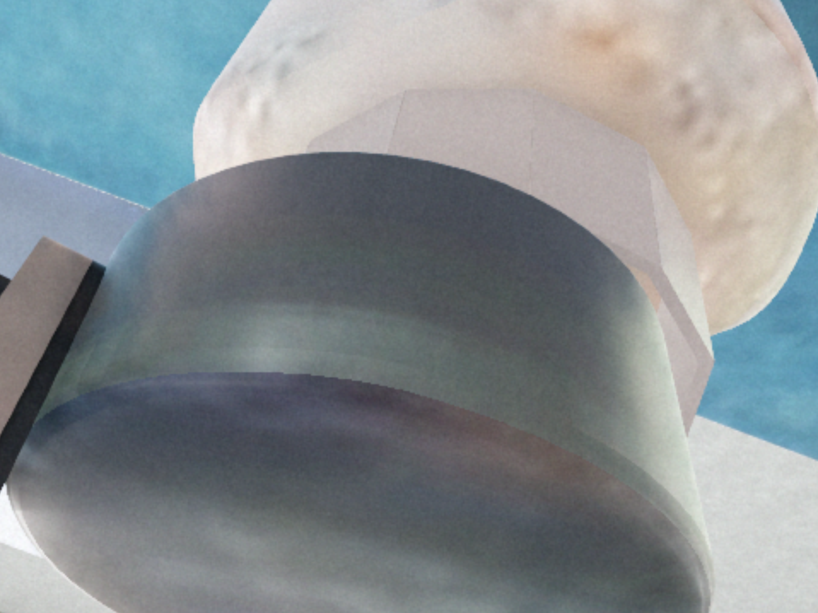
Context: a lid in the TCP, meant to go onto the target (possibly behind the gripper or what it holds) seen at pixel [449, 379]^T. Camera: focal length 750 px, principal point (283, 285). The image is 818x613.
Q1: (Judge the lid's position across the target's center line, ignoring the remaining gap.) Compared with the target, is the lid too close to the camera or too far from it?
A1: Too close

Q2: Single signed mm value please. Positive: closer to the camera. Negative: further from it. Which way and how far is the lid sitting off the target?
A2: 5

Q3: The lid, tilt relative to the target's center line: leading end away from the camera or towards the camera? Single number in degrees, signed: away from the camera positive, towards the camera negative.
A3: -1

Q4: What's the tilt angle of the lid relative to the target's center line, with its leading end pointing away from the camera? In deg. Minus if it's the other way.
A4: -1
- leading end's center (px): (363, 376)
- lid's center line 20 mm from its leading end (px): (337, 545)
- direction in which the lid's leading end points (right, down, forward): [0.19, -0.71, 0.68]
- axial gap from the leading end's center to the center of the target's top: 6 mm
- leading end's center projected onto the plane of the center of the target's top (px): (372, 337)
